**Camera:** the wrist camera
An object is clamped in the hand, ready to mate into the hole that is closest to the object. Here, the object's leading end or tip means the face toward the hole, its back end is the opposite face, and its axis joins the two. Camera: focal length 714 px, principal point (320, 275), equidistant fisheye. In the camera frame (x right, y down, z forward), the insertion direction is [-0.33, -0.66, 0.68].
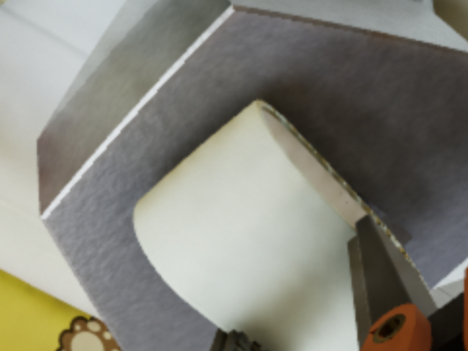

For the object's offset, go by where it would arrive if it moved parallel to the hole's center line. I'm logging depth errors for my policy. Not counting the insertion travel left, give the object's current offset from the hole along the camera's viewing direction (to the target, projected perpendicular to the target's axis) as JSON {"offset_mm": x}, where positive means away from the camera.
{"offset_mm": -13.0}

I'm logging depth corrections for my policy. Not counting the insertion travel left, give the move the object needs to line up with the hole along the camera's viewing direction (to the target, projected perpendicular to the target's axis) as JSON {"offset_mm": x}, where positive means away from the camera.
{"offset_mm": 13.0}

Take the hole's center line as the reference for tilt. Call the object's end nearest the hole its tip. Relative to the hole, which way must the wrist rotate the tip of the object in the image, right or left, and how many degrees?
Left, 5 degrees

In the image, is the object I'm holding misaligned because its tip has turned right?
Yes

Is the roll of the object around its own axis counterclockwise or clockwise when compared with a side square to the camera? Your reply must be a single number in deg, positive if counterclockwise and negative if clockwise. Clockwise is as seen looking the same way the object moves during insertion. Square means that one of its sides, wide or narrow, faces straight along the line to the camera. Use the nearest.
+26

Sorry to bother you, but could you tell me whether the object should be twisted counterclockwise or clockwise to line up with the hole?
Counterclockwise

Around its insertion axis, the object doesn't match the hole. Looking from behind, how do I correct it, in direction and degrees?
Counter-clockwise by 5°

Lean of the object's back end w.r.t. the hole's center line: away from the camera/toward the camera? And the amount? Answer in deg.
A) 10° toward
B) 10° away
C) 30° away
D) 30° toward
A

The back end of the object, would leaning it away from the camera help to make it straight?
Yes
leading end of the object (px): (279, 215)
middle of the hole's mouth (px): (296, 229)
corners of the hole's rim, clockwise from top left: (261, 114), (414, 237), (322, 317), (156, 221)
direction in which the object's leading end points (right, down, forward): [-0.20, -0.58, 0.79]
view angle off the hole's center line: 43°
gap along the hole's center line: 5.3 mm
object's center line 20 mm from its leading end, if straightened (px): (301, 260)
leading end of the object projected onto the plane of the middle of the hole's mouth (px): (274, 204)
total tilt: 11°
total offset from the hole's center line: 13.3 mm
